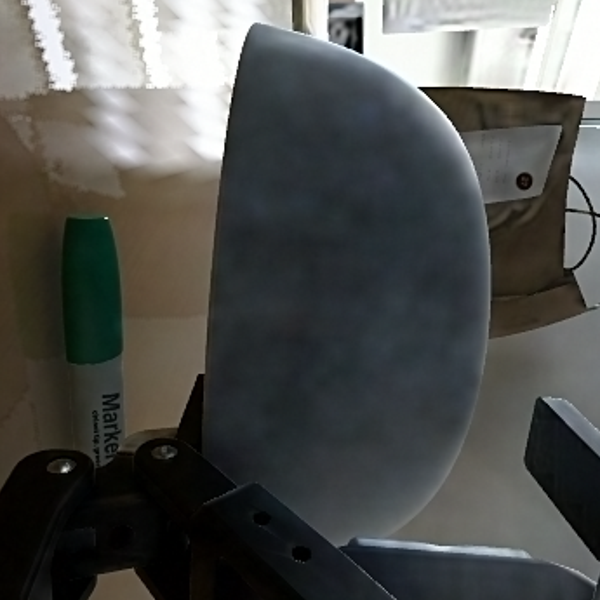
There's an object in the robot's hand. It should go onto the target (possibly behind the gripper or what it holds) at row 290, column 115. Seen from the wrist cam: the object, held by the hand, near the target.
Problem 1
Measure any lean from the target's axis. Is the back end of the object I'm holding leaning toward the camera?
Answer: No.
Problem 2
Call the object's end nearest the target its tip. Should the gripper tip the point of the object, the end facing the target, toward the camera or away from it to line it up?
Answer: Away from it
